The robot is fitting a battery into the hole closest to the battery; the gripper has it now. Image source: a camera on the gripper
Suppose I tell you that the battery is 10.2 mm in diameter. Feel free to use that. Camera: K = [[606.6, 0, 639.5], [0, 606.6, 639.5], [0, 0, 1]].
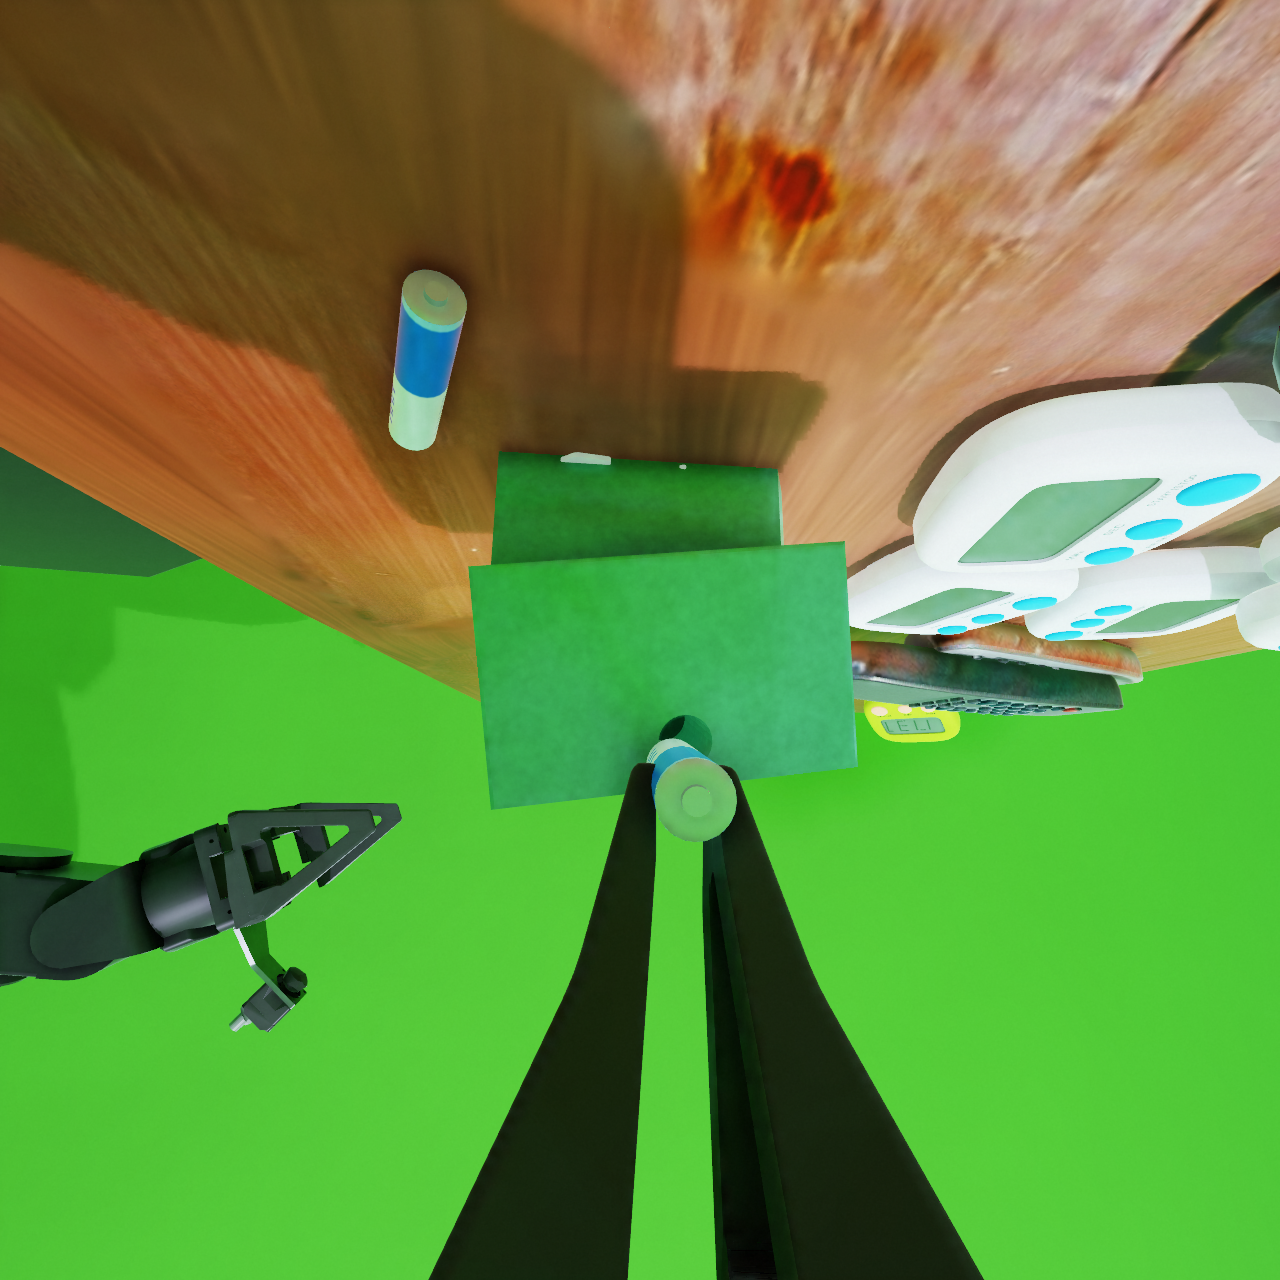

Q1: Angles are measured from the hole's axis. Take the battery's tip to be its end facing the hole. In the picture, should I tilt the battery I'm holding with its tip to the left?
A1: Yes
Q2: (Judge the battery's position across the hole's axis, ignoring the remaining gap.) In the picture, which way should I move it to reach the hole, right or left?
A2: right
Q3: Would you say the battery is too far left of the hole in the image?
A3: Yes
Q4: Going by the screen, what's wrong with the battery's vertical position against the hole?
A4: It's low
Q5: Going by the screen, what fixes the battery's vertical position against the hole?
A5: Bring it higher
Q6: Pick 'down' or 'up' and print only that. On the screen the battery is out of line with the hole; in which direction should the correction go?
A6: up
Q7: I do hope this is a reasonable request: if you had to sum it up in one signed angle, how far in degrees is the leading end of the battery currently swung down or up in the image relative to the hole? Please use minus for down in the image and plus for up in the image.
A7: -9°
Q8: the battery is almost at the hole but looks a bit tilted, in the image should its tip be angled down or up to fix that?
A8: its tip should be angled up.
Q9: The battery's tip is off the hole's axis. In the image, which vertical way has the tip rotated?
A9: Down
